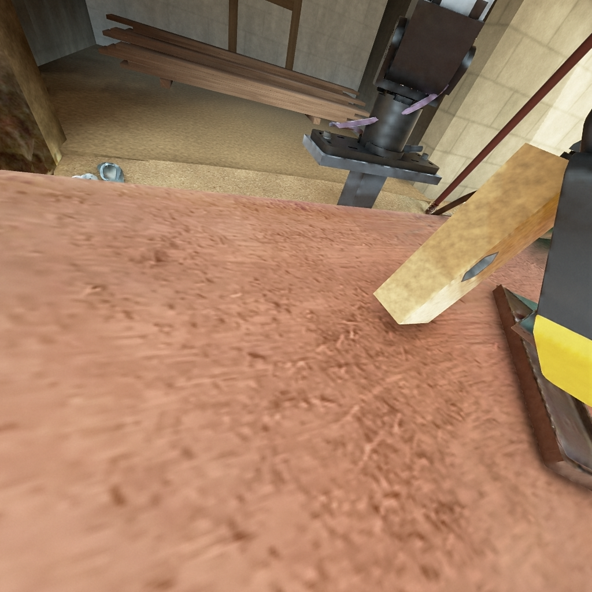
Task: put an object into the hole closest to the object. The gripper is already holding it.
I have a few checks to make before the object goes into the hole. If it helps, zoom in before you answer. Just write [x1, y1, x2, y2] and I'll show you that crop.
[410, 200, 560, 350]
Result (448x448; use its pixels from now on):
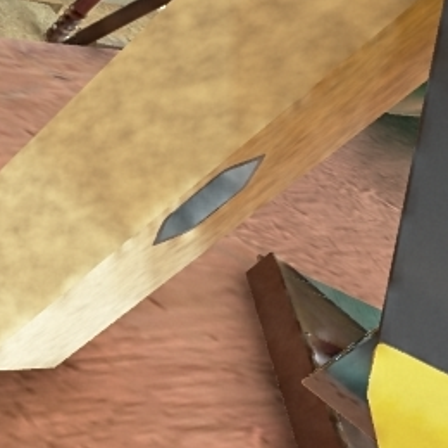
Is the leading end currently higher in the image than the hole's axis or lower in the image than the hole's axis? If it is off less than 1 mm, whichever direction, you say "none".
Lower
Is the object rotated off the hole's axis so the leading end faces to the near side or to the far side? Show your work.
If it were straight, the object would be seen about 88° from end-on
It's seen about 92° from end-on
Its rear end leans 92 - 88 = 4° to the far side, so its leading end points to the near side
=> Near side
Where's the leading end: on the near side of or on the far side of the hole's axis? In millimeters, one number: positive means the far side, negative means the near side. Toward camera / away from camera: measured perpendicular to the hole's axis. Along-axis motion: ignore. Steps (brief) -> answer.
Leading end at [346, 349], hole at [206, 202]
Gap along the axis ≈ 26.0 mm
Pushed straight in, it lands at [173, 206]
Its miss has a component of 17.7 px to the near side
Scale that way ≈ 1.74 px/mm
Offset = 17.7 / 1.74 = 10.2 mm
=> -10.2
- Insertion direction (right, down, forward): [-0.43, -0.73, 0.53]
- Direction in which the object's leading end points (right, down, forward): [-0.51, -0.70, 0.51]
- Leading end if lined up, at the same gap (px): [373, 335]
